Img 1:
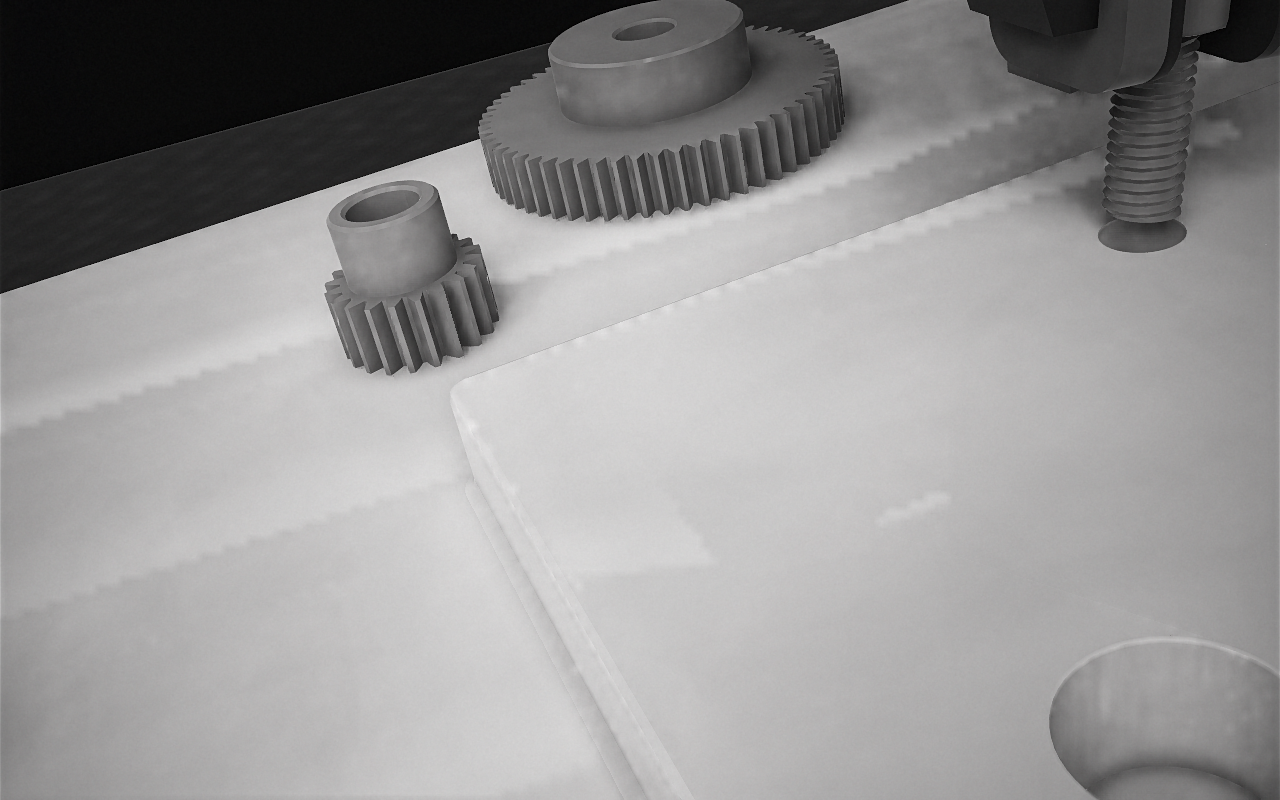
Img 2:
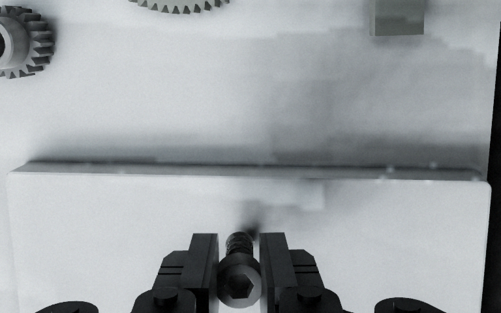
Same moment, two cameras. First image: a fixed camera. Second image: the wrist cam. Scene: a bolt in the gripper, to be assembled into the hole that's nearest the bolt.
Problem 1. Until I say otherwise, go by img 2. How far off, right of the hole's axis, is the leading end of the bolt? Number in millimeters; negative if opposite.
0.0
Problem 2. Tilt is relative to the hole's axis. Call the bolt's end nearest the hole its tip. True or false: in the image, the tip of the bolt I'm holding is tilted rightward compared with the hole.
False
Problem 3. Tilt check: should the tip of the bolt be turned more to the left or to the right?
right
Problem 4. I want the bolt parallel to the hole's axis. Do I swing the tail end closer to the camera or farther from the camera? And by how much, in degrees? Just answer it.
3.1° farther
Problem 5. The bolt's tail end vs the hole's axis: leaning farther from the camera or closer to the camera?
closer
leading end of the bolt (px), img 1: [1140, 209]
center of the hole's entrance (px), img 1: [1141, 232]
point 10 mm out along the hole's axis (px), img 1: [1142, 148]
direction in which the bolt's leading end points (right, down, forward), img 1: [0.09, 0.88, 0.47]
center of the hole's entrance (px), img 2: [240, 245]
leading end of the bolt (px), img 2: [239, 247]
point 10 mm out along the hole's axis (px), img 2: [235, 258]
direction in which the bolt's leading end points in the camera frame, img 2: [-0.01, -0.21, 0.98]
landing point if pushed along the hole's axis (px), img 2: [240, 244]
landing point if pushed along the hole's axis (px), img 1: [1140, 230]
